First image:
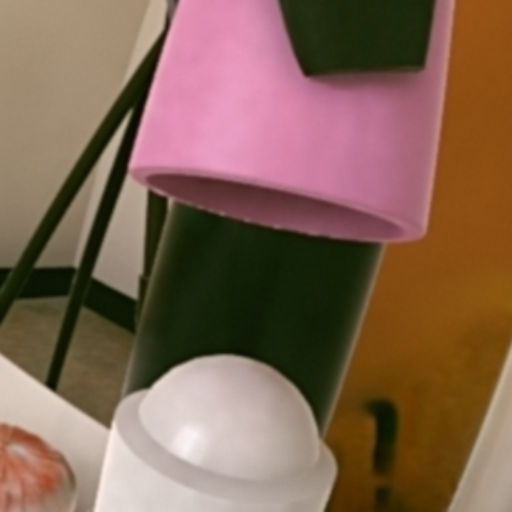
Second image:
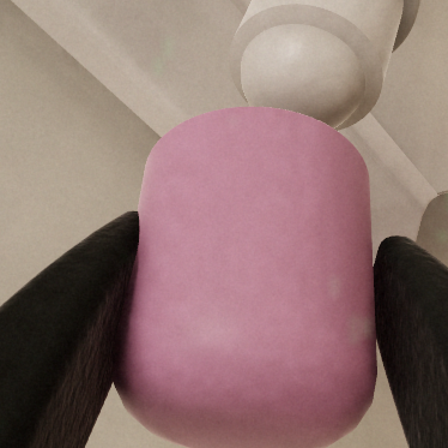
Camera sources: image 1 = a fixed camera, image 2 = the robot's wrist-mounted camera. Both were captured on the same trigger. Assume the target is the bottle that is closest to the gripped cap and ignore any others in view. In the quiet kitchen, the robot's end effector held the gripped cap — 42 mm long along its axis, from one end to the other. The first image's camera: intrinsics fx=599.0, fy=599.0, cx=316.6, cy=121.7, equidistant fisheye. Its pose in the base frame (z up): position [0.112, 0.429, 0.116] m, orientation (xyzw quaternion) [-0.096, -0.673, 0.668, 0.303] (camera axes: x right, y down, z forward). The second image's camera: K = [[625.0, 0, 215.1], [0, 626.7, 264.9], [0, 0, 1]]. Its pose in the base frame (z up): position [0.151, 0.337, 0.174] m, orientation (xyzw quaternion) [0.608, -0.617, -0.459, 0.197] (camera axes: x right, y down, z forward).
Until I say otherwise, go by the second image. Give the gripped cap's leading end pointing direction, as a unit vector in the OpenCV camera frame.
[0.09, -0.85, 0.52]
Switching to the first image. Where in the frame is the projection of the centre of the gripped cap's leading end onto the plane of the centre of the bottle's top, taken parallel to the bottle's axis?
[230, 363]
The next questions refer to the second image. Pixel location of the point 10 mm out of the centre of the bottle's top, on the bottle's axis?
[273, 153]
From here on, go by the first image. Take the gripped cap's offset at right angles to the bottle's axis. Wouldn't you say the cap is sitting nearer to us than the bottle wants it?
Yes
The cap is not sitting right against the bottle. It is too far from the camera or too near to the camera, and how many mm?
Too near to the camera, by 1 mm.
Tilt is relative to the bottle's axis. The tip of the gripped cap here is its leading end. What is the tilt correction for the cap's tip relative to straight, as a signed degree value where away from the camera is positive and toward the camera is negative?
+13°
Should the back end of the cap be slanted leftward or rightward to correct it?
It should be slanted rightward.
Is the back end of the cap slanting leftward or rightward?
It slants leftward.
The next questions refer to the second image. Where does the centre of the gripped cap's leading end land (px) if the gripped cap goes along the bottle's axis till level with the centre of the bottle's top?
[287, 103]
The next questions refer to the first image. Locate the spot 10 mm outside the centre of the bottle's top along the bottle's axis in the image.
[269, 294]
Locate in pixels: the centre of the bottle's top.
[248, 365]
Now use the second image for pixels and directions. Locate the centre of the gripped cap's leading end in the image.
[255, 187]
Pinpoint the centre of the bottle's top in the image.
[288, 115]
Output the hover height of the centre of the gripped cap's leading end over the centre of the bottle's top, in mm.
20 mm
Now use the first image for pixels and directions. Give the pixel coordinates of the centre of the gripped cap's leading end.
[274, 211]
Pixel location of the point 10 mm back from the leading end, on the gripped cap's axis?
[291, 134]
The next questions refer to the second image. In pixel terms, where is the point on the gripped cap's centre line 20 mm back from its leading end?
[247, 293]
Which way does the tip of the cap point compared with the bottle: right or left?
Left
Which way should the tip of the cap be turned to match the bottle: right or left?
Right
